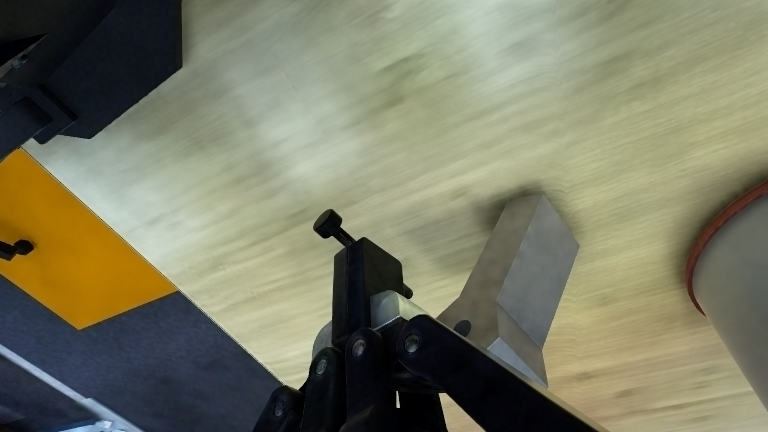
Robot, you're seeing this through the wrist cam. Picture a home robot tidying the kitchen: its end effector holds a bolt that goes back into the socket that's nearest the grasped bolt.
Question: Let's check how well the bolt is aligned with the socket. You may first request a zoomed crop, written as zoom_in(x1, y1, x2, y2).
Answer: zoom_in(390, 270, 500, 380)
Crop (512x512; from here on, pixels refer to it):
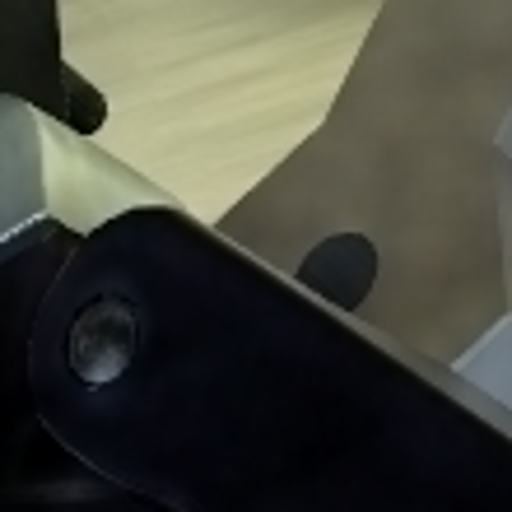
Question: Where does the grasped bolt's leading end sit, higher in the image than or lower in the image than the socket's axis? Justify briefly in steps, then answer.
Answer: Leading end at (93, 120), socket at (334, 277)
Gap along the axis ≈ 31.3 mm
Pushed straight in, it lands at (305, 320)
Its miss has a component of 51.2 px down in the image
Scale that way ≈ 11.17 px/mm
Offset = 51.2 / 11.17 = 4.6 mm
So: Lower
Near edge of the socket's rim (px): (361, 302)
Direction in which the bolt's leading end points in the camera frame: [0.67, 0.63, 0.39]
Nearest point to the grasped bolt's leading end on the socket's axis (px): (126, 75)
